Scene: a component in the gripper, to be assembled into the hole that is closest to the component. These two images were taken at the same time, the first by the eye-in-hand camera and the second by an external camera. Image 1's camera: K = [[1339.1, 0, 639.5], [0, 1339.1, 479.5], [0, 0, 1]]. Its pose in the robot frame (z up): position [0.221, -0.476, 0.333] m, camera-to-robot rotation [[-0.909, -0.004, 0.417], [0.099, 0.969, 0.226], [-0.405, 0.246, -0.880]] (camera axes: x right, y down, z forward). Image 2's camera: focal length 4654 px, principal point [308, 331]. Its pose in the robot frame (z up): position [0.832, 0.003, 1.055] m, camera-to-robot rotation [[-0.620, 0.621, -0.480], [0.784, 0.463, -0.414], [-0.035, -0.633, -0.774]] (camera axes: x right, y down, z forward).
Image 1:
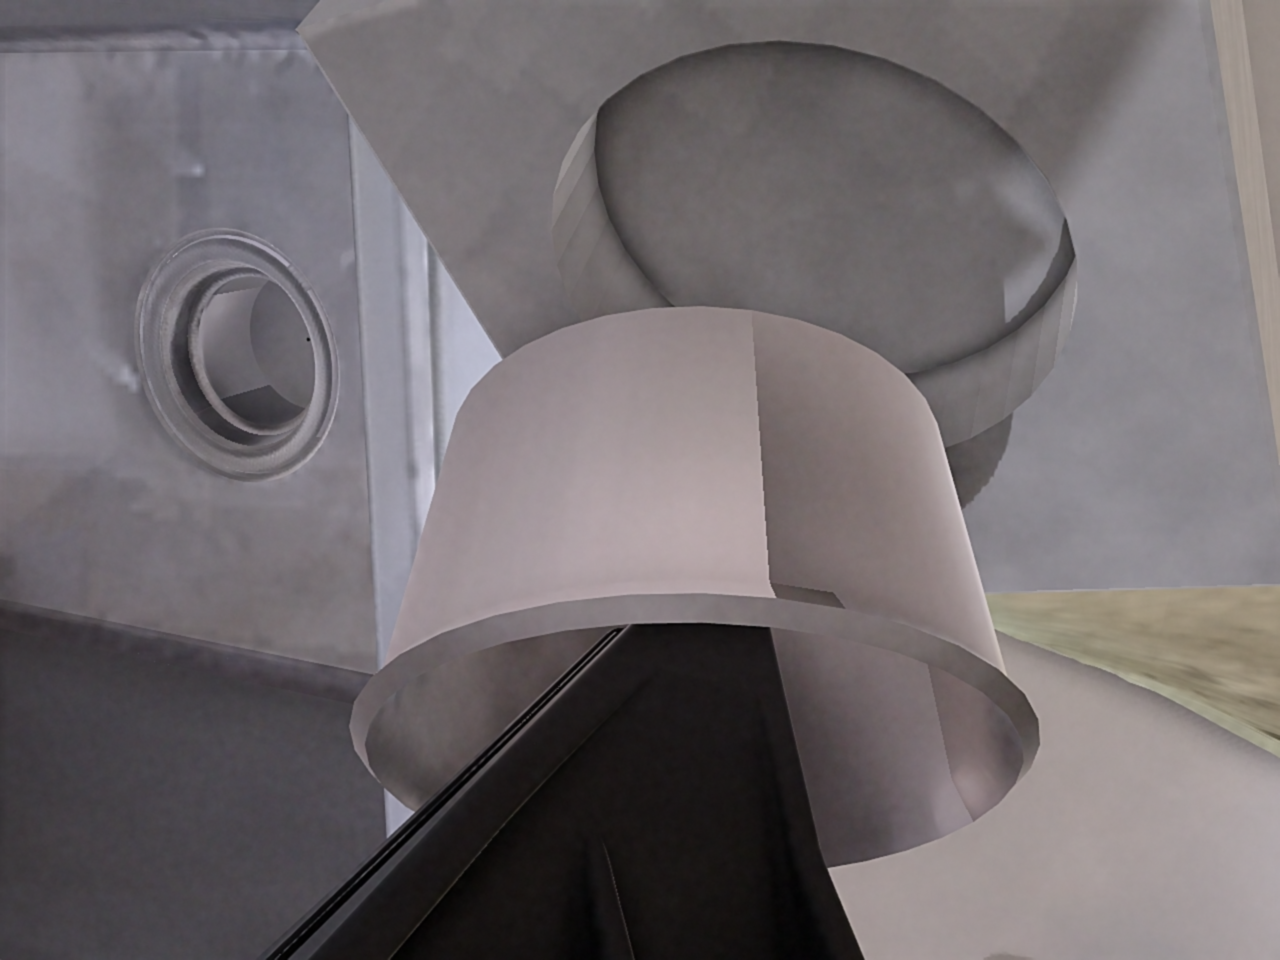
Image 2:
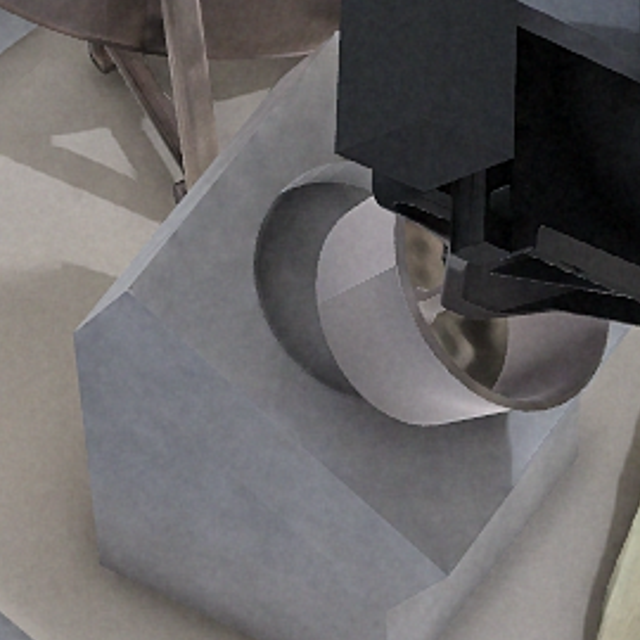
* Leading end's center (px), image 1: [693, 468]
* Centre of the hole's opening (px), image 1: [801, 280]
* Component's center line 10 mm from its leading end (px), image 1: [693, 542]
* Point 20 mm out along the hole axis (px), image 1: [761, 399]
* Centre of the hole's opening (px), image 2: [370, 280]
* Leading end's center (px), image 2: [406, 312]
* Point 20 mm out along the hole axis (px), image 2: [403, 256]
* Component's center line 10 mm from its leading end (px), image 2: [433, 301]
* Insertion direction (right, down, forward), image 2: [-0.39, 0.28, 0.87]
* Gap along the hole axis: 20.8 mm
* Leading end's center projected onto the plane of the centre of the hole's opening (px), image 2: [370, 337]
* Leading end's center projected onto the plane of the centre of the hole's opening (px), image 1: [737, 347]

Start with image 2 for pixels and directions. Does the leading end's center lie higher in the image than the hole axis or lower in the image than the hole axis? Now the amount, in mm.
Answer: 14.5 mm lower

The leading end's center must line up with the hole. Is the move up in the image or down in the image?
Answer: Up

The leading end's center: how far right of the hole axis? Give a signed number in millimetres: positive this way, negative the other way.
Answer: 0.1

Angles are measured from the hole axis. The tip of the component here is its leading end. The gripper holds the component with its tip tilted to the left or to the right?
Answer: The tip is tilted to the left.

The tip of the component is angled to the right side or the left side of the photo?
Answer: It is angled to the left side.

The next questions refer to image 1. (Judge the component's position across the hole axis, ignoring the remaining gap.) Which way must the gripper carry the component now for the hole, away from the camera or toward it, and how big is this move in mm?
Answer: Toward the camera, 13.7 mm.
